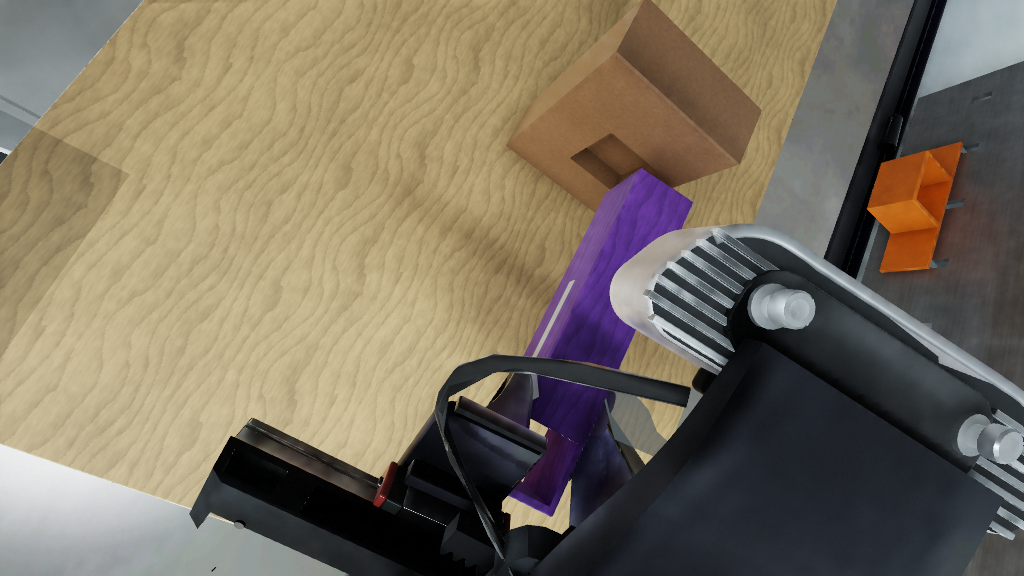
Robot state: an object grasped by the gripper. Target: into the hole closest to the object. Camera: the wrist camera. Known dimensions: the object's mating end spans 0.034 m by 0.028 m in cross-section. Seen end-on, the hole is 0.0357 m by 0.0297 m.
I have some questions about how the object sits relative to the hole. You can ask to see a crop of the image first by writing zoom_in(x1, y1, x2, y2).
zoom_in(480, 10, 920, 450)
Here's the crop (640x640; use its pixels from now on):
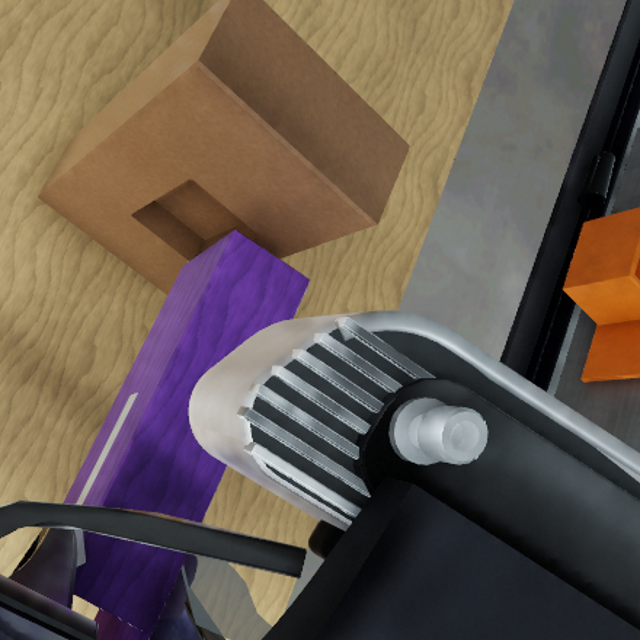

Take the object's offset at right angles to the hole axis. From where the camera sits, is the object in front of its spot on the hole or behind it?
in front

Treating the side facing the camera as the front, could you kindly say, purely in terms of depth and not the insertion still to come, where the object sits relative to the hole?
In front of it

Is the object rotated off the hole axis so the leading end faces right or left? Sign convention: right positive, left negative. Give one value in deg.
0.5

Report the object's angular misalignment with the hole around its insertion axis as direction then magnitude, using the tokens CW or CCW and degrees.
CCW 9.2

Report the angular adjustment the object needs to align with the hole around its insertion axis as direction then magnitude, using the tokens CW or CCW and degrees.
CW 9.2

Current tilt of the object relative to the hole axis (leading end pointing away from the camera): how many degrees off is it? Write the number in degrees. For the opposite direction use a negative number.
-0.8

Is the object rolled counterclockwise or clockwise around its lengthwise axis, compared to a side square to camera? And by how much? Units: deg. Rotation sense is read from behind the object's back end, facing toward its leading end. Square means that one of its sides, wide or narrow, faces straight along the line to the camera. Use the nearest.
Clockwise, 20.0 deg

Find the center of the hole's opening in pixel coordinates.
(192, 225)

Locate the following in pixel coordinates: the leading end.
(243, 271)

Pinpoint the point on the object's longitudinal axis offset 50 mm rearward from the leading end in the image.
(177, 408)

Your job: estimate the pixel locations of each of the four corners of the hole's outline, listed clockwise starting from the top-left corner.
(130, 214), (191, 178), (260, 236), (192, 264)

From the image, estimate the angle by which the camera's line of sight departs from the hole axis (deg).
57.5 deg

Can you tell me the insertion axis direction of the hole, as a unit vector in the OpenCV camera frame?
[0.45, -0.86, 0.25]

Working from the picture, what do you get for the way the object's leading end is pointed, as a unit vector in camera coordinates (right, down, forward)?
[0.46, -0.86, 0.24]

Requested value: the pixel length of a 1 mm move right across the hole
3.0

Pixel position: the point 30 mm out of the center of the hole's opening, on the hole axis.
(154, 300)

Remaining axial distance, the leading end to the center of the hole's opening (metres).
0.0116 m

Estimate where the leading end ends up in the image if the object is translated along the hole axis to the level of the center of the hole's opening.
(257, 242)

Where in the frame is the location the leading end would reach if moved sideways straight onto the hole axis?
(178, 253)

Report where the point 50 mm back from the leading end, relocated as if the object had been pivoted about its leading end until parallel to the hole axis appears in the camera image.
(179, 408)

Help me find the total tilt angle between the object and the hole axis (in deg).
0.9 deg
